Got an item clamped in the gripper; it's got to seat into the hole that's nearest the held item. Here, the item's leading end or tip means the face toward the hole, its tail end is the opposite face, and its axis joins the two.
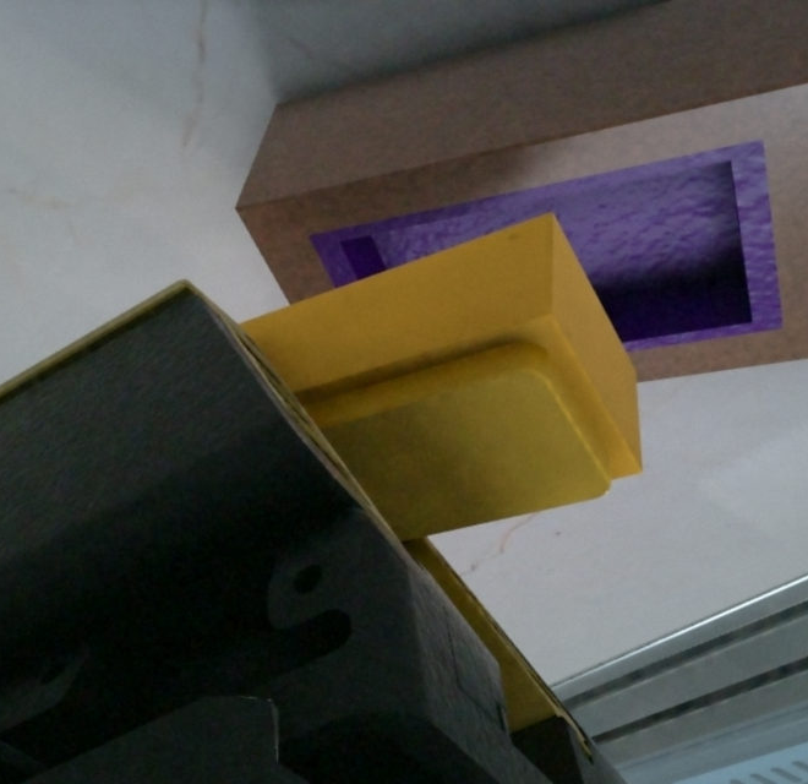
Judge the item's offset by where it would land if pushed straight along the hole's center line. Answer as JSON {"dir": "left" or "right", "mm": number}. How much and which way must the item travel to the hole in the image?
{"dir": "right", "mm": 23}

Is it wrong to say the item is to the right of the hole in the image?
Yes

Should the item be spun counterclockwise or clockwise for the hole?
Clockwise

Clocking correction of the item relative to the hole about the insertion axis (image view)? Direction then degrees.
CW 9 deg

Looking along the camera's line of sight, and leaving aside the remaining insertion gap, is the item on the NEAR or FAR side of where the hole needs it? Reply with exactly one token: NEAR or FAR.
NEAR

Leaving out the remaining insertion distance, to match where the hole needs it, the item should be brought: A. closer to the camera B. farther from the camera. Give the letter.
B

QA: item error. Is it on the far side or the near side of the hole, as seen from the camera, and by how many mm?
Near side, 11 mm
